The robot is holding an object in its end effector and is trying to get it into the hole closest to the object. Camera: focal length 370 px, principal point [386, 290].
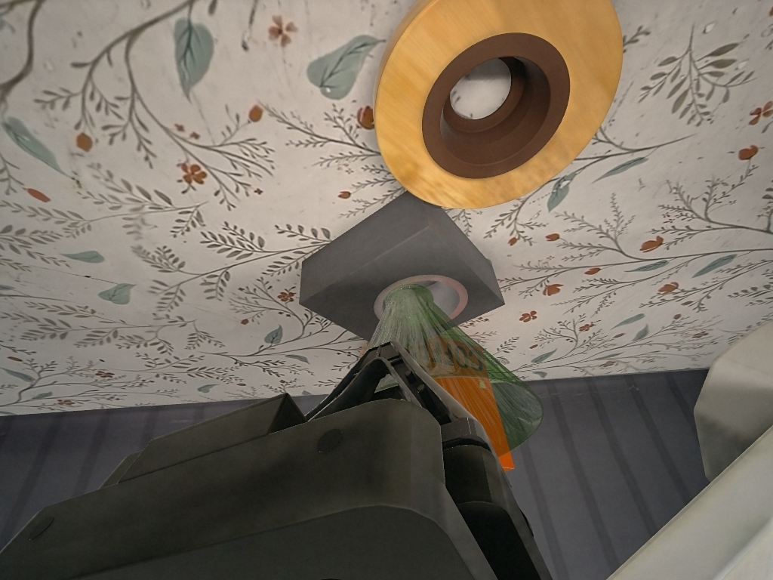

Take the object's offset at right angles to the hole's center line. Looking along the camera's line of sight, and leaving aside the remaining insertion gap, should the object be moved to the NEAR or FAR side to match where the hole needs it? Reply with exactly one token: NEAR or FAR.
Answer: FAR
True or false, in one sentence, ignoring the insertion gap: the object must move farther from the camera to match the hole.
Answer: True, it must move farther from the camera.
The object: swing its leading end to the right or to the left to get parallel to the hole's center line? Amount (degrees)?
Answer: 1.4 deg right
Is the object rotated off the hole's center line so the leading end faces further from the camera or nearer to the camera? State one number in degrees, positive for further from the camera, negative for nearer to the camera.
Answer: 7.6
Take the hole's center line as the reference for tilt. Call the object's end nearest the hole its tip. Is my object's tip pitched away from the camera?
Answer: Yes.
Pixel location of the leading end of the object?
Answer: [408, 301]
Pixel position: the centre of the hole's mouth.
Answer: [420, 305]
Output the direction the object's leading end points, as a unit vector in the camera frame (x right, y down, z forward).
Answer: [-0.08, -0.70, 0.71]
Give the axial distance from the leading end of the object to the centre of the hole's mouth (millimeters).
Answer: 12.6
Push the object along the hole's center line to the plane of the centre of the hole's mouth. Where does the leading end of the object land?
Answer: [405, 284]
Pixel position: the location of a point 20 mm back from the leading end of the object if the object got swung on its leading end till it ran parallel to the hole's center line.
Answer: [412, 330]
